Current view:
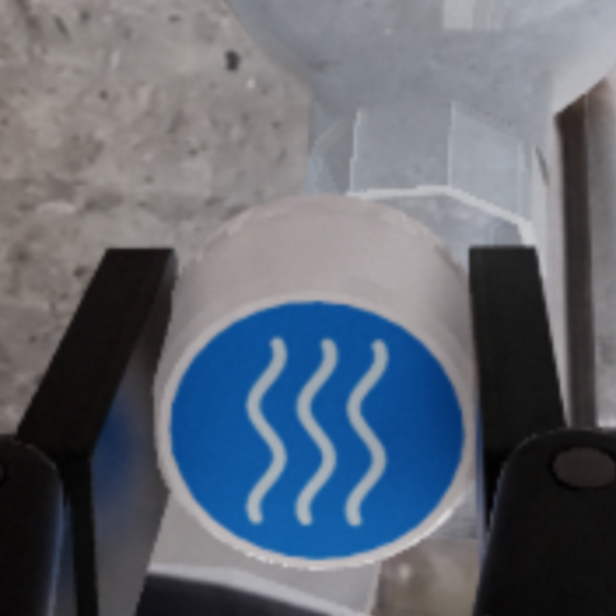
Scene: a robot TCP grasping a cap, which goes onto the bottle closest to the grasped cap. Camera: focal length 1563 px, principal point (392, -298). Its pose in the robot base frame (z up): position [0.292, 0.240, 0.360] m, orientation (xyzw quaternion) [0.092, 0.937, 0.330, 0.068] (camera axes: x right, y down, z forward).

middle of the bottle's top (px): (423, 256)
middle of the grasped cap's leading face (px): (324, 339)
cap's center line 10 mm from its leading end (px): (318, 404)
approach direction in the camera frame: [0.07, -0.63, 0.77]
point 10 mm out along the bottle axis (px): (418, 347)
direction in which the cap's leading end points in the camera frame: [0.02, -0.21, 0.98]
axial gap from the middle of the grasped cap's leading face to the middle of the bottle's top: 10 mm
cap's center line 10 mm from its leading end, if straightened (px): (314, 439)
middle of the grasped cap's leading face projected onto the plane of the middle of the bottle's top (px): (334, 246)

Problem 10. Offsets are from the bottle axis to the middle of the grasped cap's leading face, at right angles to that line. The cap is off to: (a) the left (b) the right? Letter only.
a

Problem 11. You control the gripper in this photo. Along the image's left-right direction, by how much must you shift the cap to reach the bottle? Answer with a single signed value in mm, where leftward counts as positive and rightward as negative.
-9 mm

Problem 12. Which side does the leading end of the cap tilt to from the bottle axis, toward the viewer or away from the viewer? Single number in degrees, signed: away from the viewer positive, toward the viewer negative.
+27

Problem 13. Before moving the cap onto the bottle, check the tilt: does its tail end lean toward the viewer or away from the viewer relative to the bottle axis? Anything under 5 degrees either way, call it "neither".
toward

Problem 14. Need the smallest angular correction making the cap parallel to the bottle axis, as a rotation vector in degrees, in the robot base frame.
[-26, 8, 0]

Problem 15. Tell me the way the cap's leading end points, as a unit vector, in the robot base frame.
[0.14, 0.44, -0.89]

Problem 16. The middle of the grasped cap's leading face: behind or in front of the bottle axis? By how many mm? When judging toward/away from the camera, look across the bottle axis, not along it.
0 mm

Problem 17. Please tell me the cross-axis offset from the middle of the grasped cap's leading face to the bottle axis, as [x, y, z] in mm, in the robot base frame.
[-8.9, 2.8, 0.0]
